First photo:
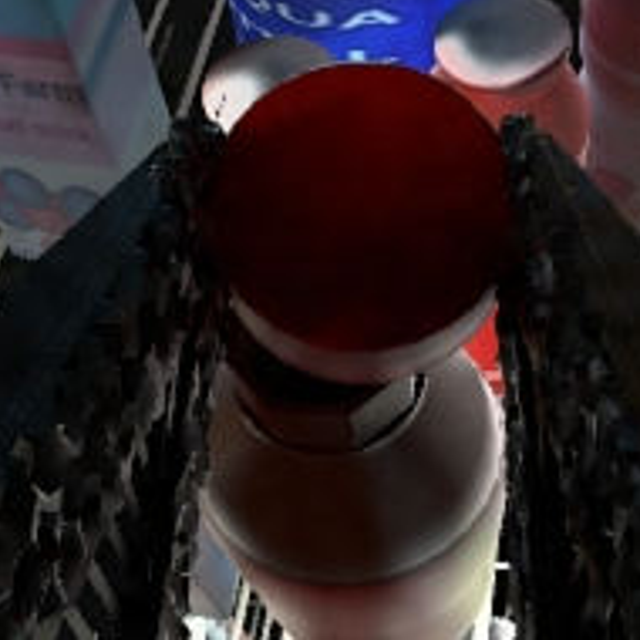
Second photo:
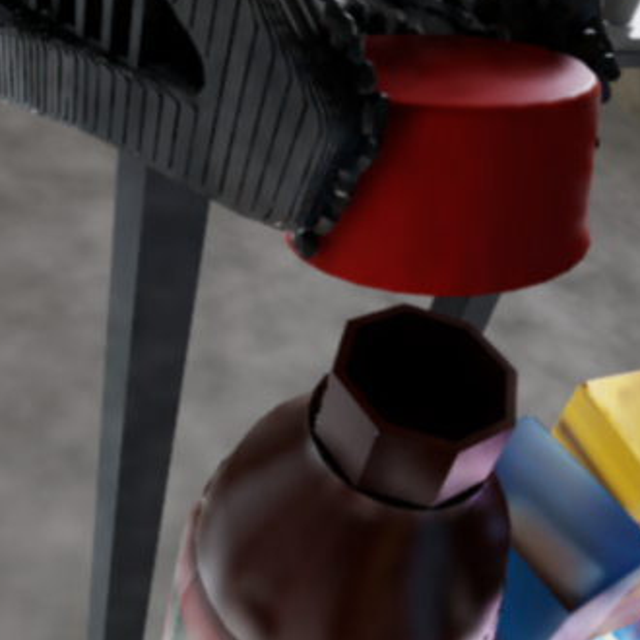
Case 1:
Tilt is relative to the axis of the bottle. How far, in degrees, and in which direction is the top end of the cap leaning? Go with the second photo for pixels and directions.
17° to the left
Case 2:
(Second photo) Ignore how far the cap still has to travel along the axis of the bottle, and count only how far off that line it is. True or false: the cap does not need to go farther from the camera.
False
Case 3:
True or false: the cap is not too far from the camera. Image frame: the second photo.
True
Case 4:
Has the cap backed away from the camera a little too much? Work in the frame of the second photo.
No
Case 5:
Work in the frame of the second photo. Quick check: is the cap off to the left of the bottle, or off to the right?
It's off to the left.
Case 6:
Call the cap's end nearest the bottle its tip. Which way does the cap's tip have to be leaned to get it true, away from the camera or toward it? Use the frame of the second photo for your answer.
Away
